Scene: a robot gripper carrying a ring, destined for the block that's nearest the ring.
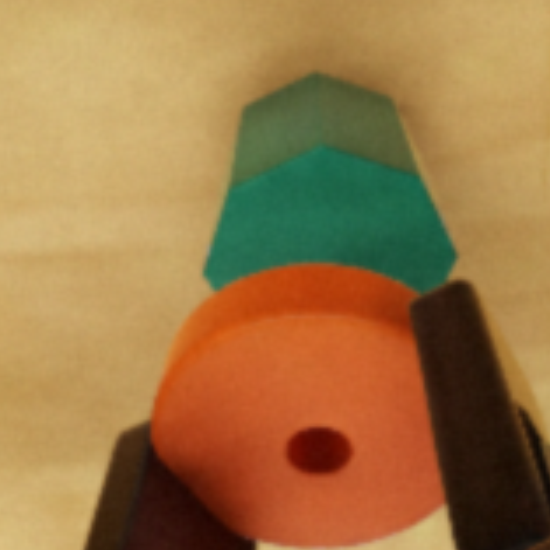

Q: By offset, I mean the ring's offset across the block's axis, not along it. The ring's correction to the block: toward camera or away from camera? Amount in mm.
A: Away from camera, 1.2 mm.
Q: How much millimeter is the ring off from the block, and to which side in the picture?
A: 2.8 mm to the left
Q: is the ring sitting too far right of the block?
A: no
